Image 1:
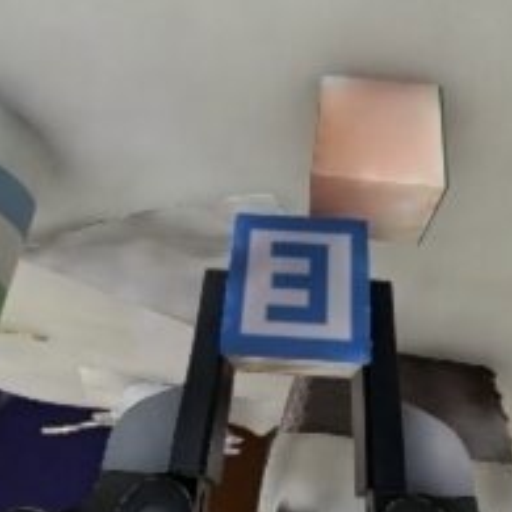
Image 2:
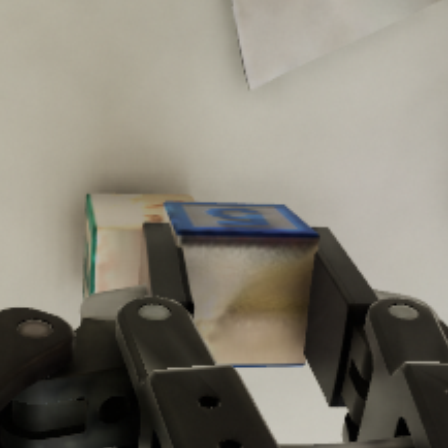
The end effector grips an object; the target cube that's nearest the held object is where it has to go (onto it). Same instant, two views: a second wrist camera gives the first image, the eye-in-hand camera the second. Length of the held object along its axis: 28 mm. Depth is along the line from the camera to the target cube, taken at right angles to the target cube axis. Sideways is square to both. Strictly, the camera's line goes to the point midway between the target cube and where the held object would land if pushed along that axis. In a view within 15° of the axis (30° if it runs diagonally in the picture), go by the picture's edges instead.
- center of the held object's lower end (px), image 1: (300, 237)
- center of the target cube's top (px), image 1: (370, 213)
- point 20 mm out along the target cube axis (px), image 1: (367, 300)
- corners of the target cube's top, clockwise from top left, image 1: (309, 173), (450, 187), (420, 247), (306, 234)
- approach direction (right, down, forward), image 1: [0.12, -0.81, 0.58]
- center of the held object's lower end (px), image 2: (221, 262)
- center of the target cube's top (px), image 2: (150, 285)
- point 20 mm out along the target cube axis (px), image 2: (163, 323)
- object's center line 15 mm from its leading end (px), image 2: (232, 282)
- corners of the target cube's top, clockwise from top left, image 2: (92, 227), (215, 229), (205, 339), (87, 339)
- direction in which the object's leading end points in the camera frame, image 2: [-0.04, -0.15, 0.99]
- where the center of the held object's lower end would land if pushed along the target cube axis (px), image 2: (217, 255)
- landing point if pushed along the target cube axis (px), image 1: (302, 221)
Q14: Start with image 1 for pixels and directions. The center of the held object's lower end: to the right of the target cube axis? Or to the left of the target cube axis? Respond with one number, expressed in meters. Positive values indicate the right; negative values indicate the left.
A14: -0.0156
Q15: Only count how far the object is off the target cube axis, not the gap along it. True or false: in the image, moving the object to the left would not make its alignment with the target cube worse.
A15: False
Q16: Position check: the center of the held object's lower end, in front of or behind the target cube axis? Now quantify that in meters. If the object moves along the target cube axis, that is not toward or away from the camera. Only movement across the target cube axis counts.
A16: 0.0071 m behind
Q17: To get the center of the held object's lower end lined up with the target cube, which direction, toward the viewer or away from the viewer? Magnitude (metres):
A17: 0.0071 m toward
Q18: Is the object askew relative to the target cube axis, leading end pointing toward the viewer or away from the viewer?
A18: toward
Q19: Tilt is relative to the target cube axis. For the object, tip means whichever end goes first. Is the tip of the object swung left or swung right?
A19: It's swung left.
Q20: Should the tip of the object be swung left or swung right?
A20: It should be swung right.
